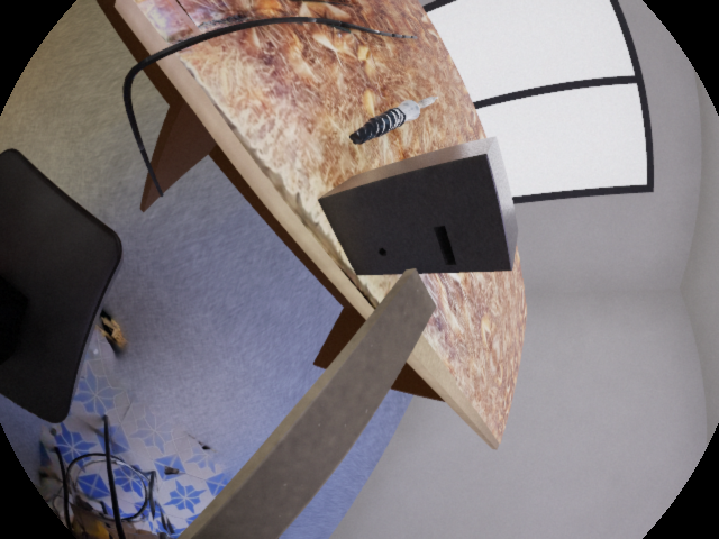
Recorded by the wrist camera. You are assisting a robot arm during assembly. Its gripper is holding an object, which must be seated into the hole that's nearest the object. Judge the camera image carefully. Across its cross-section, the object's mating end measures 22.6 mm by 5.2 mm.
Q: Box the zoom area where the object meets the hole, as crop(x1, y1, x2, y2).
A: crop(230, 120, 560, 450)
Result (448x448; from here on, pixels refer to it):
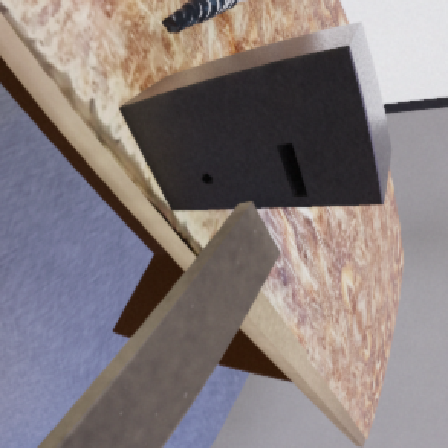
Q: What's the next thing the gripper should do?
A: Swing the object's back end 2.5 degrees closer to the camera, pivoting on its leading end. Twist it 8.3 degrees clockwise, as seen from its back end. Then guide it straight in.
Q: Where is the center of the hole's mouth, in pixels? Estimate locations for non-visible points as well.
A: [292, 171]
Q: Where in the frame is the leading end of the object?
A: [260, 228]
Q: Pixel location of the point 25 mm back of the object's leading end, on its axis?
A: [223, 286]
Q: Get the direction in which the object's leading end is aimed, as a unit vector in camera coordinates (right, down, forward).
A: [0.54, -0.60, 0.58]
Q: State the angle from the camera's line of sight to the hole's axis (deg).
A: 37.0
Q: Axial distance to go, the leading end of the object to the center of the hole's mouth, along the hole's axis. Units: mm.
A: 34.6 mm
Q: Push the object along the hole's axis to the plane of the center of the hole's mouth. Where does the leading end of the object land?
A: [292, 171]
